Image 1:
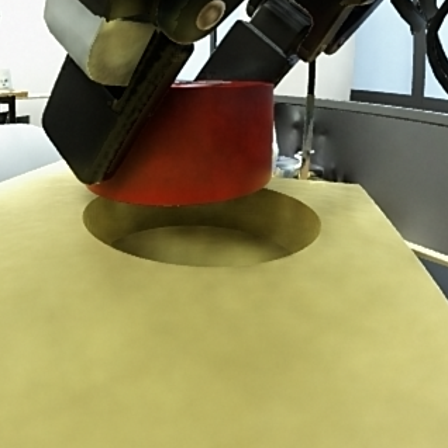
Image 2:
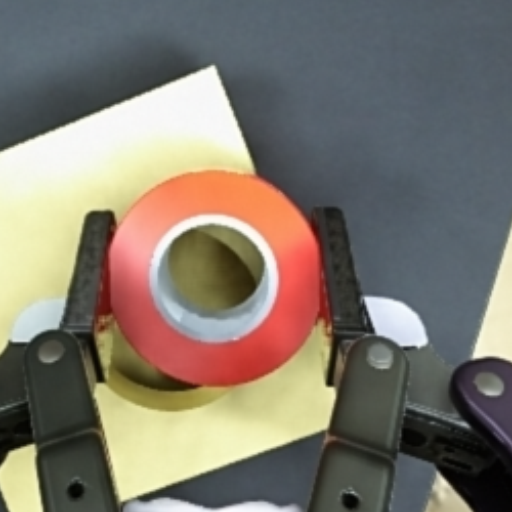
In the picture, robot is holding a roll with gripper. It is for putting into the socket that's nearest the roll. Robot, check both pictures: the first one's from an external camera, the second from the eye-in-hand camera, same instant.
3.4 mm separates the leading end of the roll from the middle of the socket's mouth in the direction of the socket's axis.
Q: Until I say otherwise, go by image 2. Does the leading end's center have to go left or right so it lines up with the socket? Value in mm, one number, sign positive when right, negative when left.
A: -13
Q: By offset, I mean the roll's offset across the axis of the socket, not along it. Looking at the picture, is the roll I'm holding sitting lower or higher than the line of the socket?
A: higher
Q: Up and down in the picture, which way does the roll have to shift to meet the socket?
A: Down
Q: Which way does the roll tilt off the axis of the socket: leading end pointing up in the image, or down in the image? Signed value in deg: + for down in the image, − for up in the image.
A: 1
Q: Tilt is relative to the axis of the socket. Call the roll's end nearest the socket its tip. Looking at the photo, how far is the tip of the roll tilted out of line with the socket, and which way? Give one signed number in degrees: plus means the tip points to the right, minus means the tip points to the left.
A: 4°
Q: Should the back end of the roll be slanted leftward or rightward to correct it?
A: It should be slanted rightward.
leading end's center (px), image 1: (177, 172)
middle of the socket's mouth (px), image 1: (202, 209)
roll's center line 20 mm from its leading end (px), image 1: (175, 100)
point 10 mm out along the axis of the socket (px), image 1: (204, 166)
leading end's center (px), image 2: (216, 261)
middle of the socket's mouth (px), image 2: (169, 318)
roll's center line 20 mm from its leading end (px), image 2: (213, 275)
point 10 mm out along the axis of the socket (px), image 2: (167, 329)
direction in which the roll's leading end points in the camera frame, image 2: [0.13, -0.01, 0.99]
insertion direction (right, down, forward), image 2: [0.07, -0.04, 1.00]
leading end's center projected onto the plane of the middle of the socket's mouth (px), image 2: (215, 259)
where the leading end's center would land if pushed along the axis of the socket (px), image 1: (177, 184)
